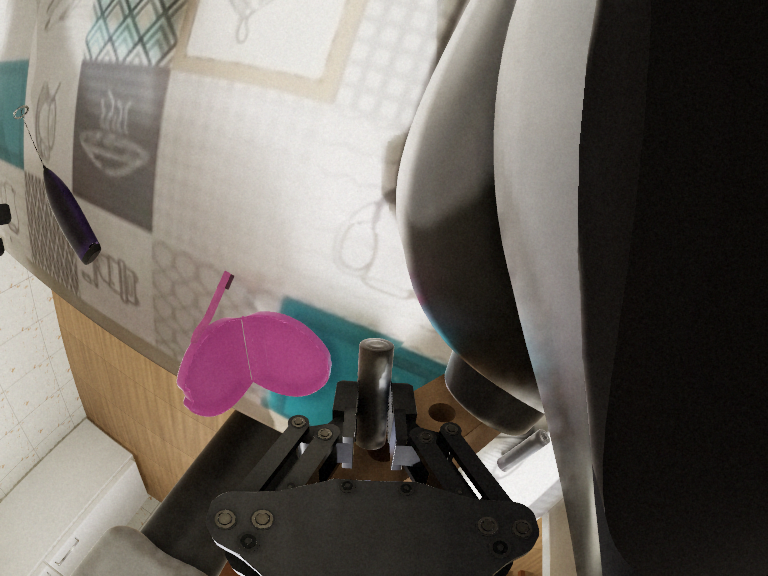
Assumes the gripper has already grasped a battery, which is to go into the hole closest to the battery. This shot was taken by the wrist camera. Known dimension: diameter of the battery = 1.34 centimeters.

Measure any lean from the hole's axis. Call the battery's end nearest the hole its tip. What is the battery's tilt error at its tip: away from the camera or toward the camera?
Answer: The tip is off by 11° toward the camera.
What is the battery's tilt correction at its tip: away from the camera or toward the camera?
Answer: The tip needs 11° away from the camera.
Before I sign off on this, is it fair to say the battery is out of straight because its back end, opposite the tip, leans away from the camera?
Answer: Yes
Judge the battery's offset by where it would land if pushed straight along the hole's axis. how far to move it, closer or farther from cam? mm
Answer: farther, 2.3 mm
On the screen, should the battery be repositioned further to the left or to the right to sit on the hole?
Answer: It should be repositioned further to the right.
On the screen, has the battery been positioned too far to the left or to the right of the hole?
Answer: It has been positioned too far to the left.
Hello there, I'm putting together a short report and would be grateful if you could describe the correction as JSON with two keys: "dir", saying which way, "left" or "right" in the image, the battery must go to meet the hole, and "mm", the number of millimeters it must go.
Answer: {"dir": "right", "mm": 6.1}
